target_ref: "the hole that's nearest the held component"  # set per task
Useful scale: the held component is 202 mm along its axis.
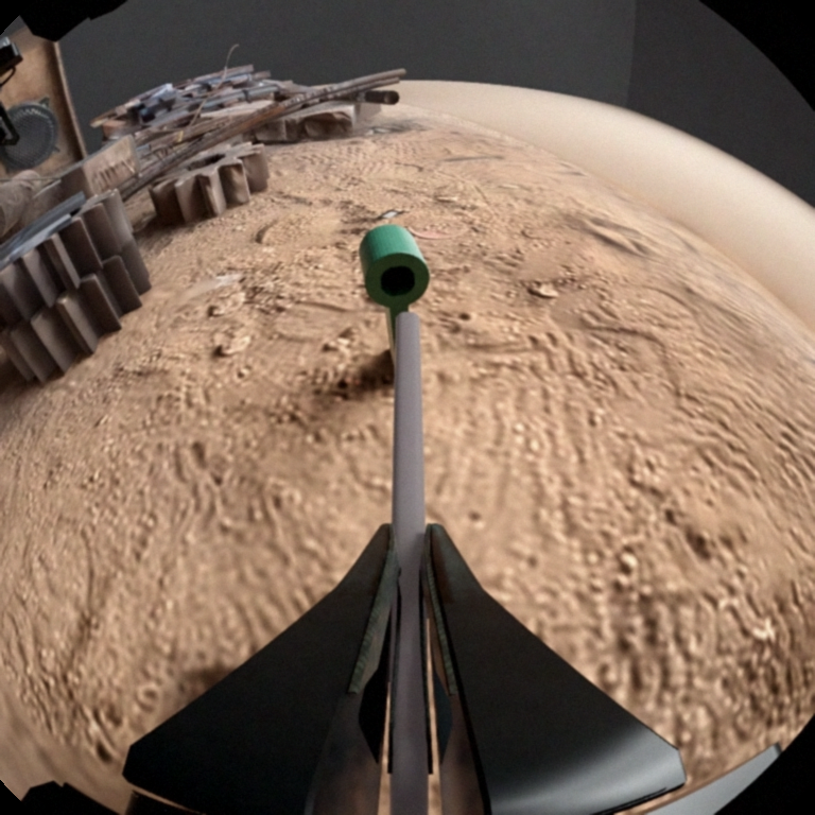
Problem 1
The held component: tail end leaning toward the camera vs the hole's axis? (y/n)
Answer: no
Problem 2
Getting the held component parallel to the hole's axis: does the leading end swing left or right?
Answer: left
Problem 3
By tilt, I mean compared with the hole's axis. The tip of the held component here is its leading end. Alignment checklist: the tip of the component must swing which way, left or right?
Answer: left
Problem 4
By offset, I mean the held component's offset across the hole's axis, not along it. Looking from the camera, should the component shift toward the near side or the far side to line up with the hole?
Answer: Near side
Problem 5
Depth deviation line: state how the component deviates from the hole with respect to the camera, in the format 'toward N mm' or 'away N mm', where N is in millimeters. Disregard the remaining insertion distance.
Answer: away 4.0 mm
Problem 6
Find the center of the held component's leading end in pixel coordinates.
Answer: (407, 320)
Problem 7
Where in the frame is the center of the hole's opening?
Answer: (397, 281)
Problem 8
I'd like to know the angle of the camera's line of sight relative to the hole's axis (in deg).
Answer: 31.5°
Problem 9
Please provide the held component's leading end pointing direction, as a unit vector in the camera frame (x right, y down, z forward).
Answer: [0.00, -0.82, 0.58]
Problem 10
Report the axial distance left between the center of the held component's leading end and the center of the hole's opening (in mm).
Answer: 24.6 mm
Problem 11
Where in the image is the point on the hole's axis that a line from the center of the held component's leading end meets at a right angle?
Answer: (408, 312)
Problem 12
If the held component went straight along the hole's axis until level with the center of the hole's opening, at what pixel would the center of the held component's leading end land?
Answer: (397, 289)
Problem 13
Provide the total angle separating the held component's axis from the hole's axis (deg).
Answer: 11.8°
